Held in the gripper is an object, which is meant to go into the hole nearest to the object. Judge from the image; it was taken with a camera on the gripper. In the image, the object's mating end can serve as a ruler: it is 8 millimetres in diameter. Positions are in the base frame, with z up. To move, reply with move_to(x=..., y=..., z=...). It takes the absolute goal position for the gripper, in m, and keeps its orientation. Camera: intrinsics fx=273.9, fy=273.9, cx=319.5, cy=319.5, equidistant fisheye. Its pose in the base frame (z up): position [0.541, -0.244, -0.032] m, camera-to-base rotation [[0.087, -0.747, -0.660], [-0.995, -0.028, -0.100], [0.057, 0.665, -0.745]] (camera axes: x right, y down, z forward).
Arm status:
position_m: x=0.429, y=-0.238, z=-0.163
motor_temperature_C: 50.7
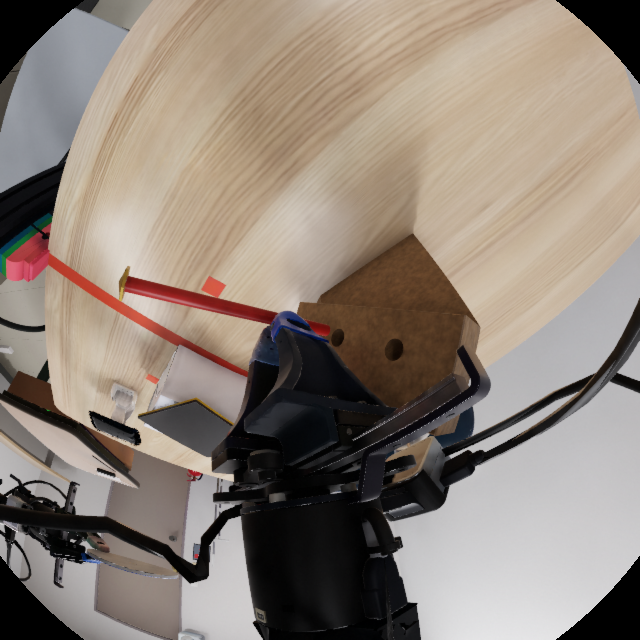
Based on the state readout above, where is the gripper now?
x=0.429, y=-0.238, z=-0.163
